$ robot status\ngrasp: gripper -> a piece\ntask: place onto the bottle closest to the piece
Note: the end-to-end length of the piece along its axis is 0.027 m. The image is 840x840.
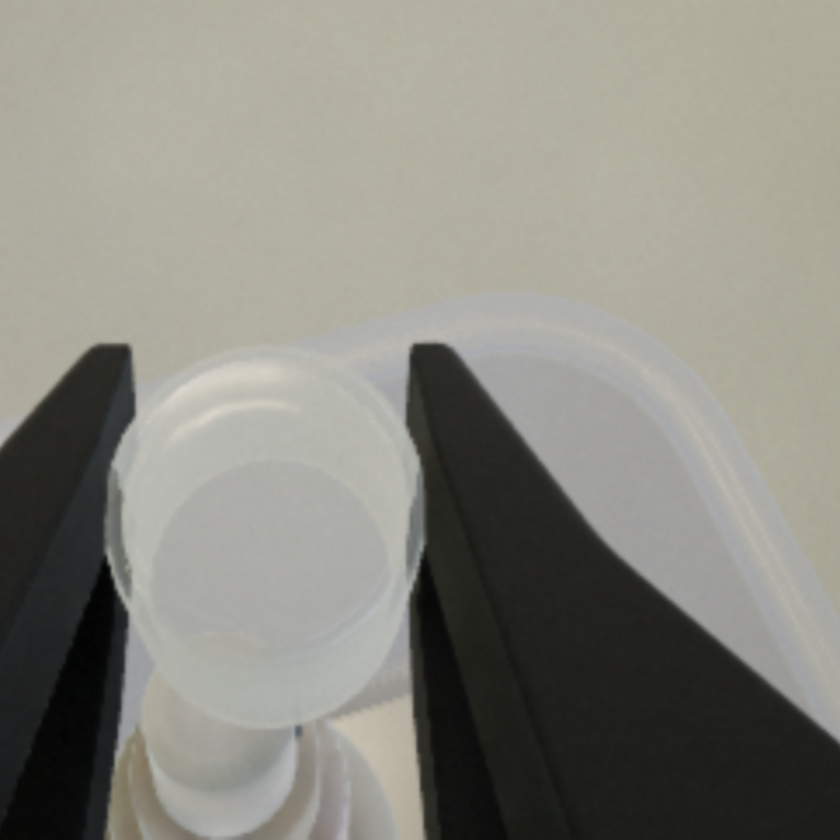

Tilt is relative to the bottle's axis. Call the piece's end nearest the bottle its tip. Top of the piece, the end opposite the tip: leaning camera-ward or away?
Camera-ward
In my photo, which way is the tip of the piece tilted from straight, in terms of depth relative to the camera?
Away from the camera
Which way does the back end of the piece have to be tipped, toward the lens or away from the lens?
Away from the lens
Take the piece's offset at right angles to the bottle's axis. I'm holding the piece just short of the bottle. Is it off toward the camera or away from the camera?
It's off away from the camera.
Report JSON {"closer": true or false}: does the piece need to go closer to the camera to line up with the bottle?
{"closer": true}
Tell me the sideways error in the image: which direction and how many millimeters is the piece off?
Right, 5.3 mm
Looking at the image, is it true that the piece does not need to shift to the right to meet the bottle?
Yes
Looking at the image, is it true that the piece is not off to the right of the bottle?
No
